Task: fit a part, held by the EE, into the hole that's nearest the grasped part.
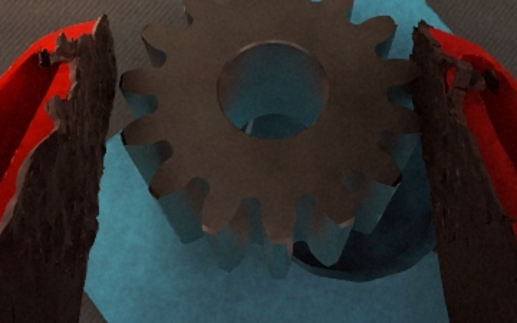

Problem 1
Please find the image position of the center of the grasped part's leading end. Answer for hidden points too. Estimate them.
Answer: (274, 153)
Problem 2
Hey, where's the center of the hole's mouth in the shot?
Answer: (354, 162)
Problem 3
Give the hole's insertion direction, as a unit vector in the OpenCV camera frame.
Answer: [-0.06, 0.19, 0.98]
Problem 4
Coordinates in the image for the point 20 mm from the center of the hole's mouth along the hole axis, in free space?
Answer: (371, 156)
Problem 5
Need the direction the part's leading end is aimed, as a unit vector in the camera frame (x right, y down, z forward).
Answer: [-0.04, 0.47, 0.88]
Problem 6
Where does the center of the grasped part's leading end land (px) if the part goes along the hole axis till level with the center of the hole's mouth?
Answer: (274, 157)
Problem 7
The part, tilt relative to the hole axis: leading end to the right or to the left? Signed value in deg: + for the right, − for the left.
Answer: 1
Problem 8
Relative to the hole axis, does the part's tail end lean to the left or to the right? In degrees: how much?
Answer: left, 1°
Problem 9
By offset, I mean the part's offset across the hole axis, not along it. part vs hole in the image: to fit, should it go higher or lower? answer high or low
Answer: low
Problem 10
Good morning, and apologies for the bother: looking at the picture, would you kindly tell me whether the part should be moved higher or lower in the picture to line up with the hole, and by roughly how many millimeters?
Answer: Lower, by 0.9 mm
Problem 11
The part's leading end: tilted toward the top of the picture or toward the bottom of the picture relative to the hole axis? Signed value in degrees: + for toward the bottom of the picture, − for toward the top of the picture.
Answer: 17
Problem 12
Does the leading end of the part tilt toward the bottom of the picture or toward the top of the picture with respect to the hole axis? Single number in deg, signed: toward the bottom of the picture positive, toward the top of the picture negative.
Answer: 17
